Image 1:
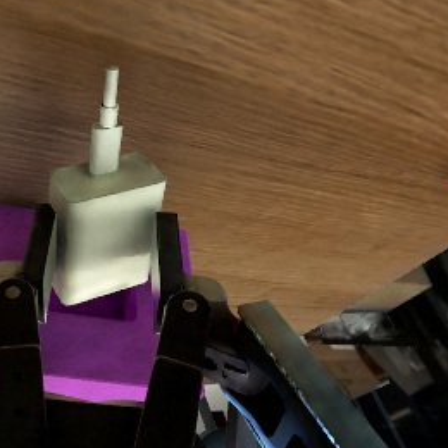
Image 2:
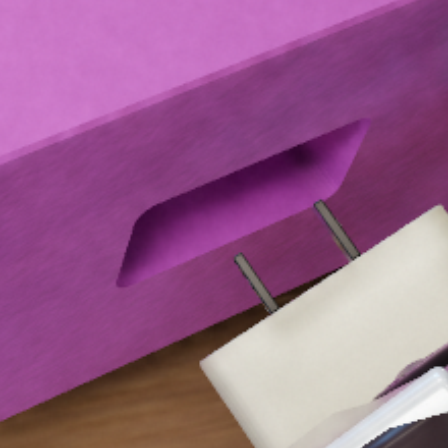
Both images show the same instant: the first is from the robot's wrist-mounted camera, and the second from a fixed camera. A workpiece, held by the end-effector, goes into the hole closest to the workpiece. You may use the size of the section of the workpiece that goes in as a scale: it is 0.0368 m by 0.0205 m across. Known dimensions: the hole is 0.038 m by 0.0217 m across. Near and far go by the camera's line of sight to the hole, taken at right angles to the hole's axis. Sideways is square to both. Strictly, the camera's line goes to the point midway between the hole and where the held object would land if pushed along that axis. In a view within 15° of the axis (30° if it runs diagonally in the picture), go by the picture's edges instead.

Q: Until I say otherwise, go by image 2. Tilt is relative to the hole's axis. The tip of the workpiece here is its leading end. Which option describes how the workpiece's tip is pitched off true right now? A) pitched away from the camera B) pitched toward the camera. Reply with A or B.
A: B

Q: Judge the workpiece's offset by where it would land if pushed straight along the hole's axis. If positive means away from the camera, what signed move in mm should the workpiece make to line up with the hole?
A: +3.1 mm

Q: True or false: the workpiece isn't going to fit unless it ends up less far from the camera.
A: False

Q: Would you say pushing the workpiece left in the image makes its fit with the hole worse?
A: No
